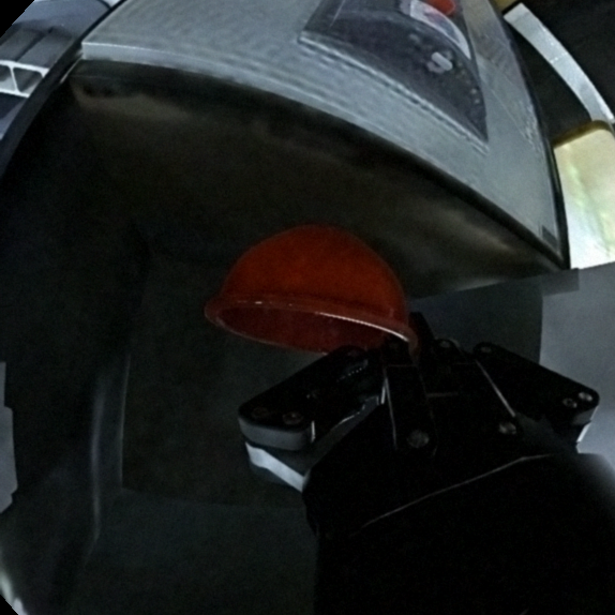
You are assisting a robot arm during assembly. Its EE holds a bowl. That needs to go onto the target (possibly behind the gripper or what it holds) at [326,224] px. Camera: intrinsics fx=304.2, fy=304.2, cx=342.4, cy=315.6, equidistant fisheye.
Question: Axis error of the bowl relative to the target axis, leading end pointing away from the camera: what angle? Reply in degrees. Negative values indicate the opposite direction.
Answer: 6
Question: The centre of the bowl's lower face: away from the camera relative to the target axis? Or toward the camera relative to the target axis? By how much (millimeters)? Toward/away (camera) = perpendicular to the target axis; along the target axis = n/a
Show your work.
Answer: Leading end at [324, 246], target at [326, 224]
Gap along the axis ≈ 14.7 mm
Pushed straight on, it lands at [329, 223]
Its miss has a component of 1.5 px toward the camera
Scale that way ≈ 0.72 px/mm
Offset = 1.5 / 0.72 = 2.1 mm
Final answer: Toward, 2.1 mm
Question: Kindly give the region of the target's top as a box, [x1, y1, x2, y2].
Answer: [64, 74, 564, 297]
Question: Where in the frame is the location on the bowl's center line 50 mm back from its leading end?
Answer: [310, 332]
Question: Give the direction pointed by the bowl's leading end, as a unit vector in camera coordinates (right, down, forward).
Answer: [0.13, -0.96, 0.26]
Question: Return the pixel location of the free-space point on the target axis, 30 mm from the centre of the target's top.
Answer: [317, 272]
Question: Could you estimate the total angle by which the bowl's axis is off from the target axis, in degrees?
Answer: 6 deg
